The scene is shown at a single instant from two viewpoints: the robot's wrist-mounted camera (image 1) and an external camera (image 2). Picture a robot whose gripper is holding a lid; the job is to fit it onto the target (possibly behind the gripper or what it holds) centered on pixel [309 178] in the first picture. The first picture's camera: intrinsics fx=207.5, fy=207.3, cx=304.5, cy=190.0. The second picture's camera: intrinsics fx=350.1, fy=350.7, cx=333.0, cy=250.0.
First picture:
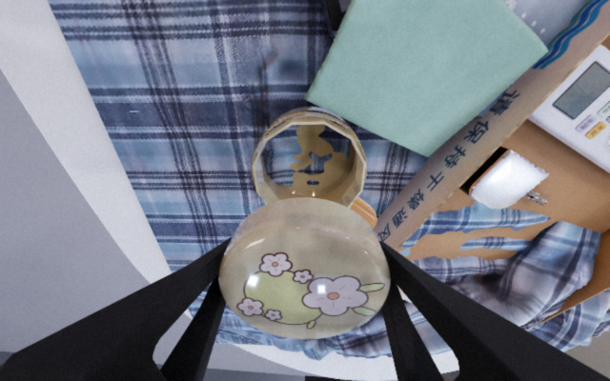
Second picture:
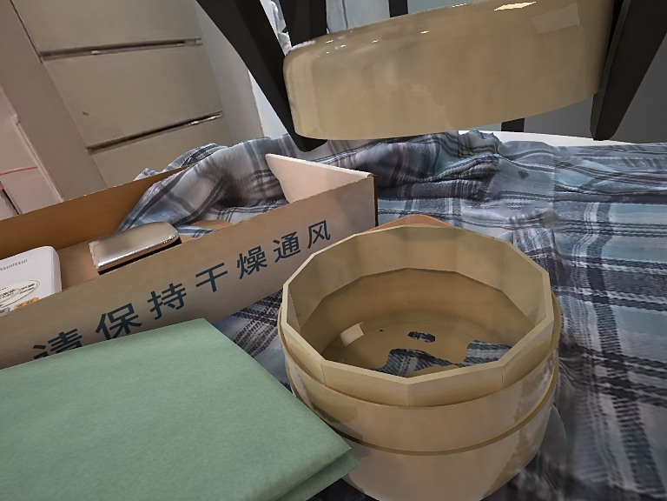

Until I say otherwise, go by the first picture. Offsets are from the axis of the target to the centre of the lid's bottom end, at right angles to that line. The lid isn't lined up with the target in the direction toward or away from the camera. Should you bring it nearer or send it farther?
Nearer

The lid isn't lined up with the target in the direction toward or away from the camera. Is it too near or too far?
Too far

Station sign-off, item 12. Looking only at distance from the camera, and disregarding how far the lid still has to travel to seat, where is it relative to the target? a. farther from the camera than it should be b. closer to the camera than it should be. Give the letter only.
a

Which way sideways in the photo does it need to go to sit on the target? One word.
right

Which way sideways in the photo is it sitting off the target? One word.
left
